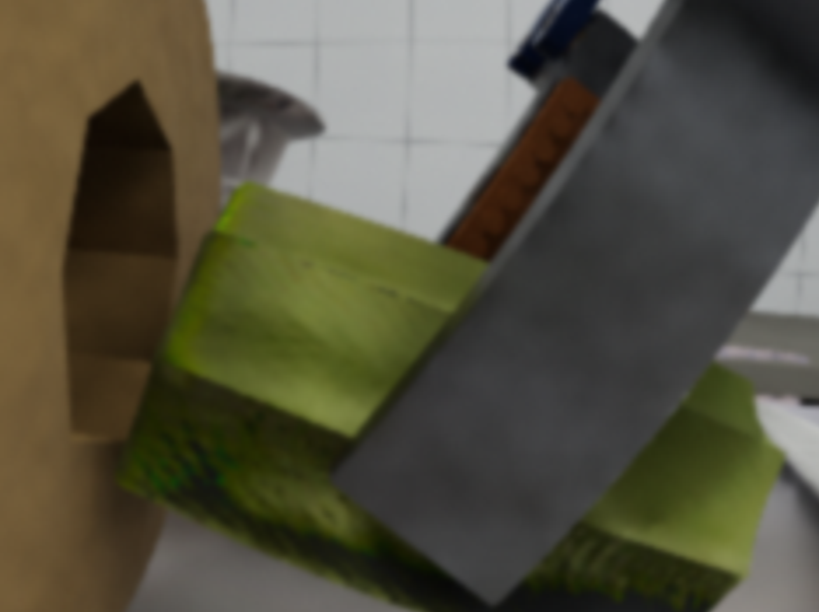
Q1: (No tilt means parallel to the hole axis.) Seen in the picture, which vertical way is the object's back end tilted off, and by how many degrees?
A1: Down, 16°

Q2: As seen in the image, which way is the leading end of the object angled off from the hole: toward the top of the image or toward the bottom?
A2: top

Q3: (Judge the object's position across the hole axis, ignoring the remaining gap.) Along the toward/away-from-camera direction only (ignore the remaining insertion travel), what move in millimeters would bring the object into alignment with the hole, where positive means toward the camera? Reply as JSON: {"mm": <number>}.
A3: {"mm": 5.3}

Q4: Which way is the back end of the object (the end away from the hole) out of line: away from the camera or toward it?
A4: Away from the camera

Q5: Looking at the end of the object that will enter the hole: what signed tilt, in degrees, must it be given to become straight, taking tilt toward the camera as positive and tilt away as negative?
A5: -7°

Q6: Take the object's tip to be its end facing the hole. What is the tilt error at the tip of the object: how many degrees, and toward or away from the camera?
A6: 7° toward the camera

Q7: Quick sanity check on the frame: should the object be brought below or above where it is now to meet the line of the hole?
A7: Above

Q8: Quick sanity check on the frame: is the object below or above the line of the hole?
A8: Below

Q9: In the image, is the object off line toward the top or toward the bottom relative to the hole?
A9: Toward the bottom
